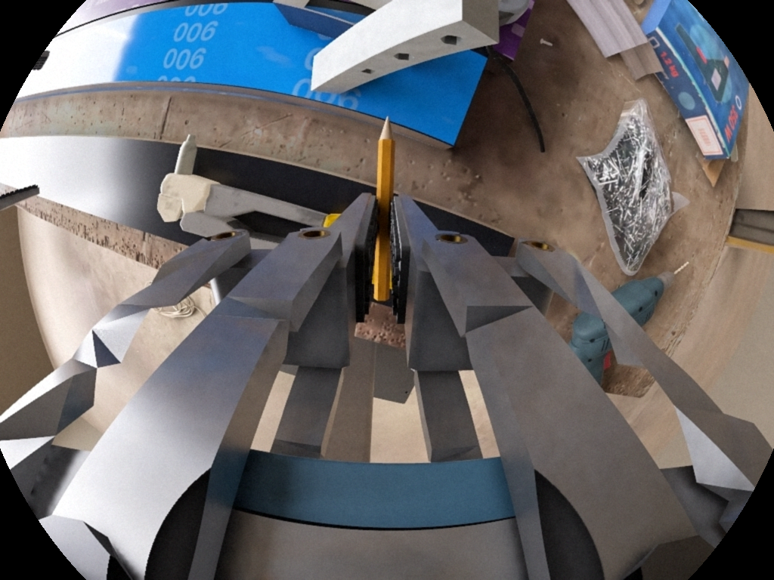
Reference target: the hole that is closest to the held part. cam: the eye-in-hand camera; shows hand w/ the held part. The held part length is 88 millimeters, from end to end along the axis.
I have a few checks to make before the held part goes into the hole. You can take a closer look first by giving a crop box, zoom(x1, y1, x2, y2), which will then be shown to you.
zoom(290, 0, 480, 190)
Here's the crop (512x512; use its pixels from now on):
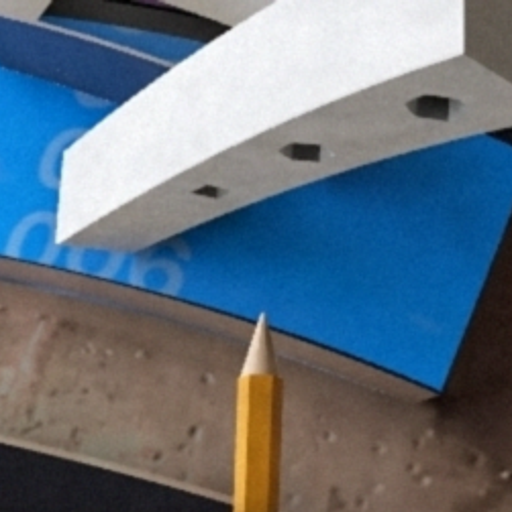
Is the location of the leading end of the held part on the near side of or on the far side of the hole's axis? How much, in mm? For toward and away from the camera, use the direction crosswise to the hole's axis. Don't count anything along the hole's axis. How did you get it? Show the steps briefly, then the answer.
Leading end at [263, 313], hole at [306, 152]
Gap along the axis ≈ 35.7 mm
Pushed straight in, it lands at [274, 131]
Its miss has a component of 19.4 px to the near side
Scale that way ≈ 2.01 px/mm
Offset = 19.4 / 2.01 = 9.7 mm
So: near side, 9.7 mm
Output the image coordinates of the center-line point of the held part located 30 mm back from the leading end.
[257, 480]
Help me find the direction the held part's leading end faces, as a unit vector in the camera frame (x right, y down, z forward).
[0.03, -0.95, -0.32]
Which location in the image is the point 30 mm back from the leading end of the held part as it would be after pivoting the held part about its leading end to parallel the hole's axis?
[253, 480]
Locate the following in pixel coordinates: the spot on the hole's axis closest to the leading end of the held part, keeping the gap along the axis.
[296, 324]
